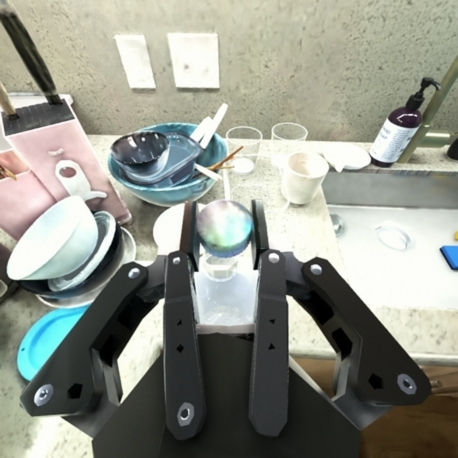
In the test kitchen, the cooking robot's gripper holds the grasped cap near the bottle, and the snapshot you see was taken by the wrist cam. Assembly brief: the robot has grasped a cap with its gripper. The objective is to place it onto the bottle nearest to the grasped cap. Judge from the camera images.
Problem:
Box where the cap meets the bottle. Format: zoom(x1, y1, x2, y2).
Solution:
zoom(180, 190, 290, 300)
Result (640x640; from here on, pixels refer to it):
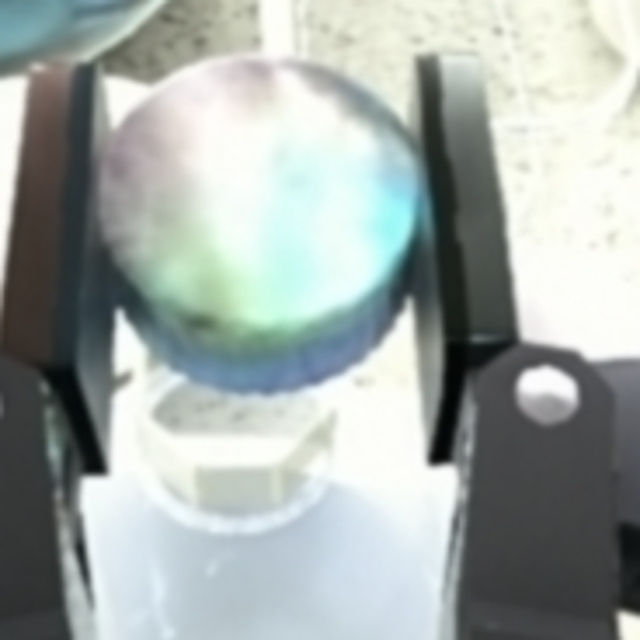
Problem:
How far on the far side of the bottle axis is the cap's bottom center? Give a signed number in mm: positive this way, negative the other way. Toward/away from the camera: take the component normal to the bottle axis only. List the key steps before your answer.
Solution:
Bottom at (262, 254), bottle at (233, 375)
Gap along the axis ≈ 34.2 mm
Pushed straight on, it lands at (265, 415)
Its miss has a component of 41.0 px towards the camera
Scale that way ≈ 6.56 px/mm
Offset = 41.0 / 6.56 = 6.2 mm
Answer: -6.2
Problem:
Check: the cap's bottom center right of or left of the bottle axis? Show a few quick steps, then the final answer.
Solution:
Bottom at (262, 254), bottle at (233, 375)
Gap along the axis ≈ 34.2 mm
Pushed straight on, it lands at (265, 415)
Its miss has a component of 30.4 px right
Scale that way ≈ 7.63 px/mm
Offset = 30.4 / 7.63 = 4.0 mm
Answer: right
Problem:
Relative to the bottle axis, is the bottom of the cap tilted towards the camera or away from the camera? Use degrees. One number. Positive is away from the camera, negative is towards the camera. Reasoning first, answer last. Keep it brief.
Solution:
If it were straight, the cap would be seen about 37° from end-on
It's seen about 29° from end-on
Its top leans 37 - 29 = 8° towards the camera, so its bottom points away from the camera
Answer: 8
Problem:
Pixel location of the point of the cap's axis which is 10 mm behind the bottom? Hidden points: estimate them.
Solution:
(261, 208)
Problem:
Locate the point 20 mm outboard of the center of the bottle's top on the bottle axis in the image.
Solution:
(229, 286)
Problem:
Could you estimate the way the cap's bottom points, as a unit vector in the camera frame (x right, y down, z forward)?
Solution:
[-0.01, 0.50, 0.87]
